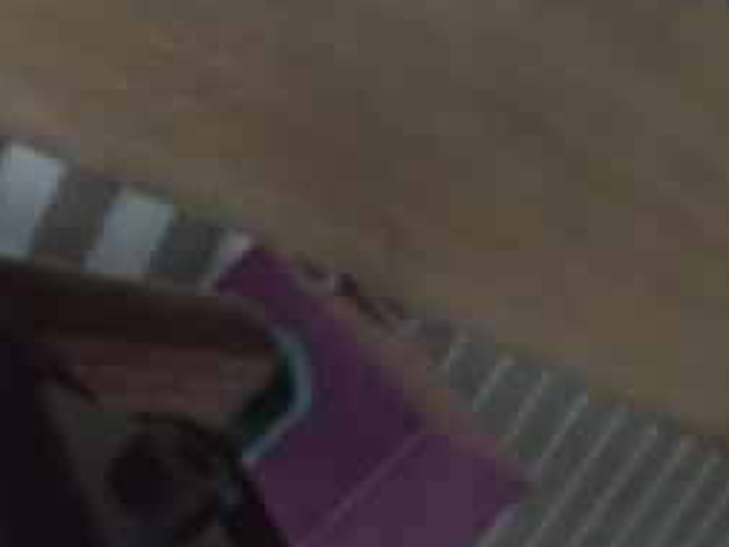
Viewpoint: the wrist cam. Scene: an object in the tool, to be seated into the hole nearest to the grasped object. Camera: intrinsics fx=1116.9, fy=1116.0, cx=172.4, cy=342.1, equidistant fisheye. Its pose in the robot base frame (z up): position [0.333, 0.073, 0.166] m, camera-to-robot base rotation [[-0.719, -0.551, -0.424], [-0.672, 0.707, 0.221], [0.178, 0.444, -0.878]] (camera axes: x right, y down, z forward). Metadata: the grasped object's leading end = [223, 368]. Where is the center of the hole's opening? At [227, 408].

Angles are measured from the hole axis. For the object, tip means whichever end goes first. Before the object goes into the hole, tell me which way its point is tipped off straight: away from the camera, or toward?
Away
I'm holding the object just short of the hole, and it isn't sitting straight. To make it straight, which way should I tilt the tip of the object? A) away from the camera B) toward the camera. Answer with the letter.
B
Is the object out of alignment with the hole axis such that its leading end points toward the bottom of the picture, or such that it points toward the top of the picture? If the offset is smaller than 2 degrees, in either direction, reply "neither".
up
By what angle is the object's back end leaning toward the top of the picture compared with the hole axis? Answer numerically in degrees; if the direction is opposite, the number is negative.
-8
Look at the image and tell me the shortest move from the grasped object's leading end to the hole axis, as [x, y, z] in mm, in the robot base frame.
[-1.5, 3.6, 2.5]
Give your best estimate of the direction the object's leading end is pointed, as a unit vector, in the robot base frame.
[-0.78, -0.10, -0.62]
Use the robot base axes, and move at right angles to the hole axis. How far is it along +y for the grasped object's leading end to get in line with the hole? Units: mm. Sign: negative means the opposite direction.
3.6
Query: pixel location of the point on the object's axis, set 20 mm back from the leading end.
[137, 357]
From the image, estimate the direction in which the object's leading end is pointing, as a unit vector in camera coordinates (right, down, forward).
[0.52, 0.08, 0.85]
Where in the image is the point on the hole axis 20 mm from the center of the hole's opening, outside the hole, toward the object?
[143, 375]
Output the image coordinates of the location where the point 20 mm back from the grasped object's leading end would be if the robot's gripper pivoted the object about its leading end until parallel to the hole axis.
[137, 330]
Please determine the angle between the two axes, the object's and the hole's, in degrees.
9
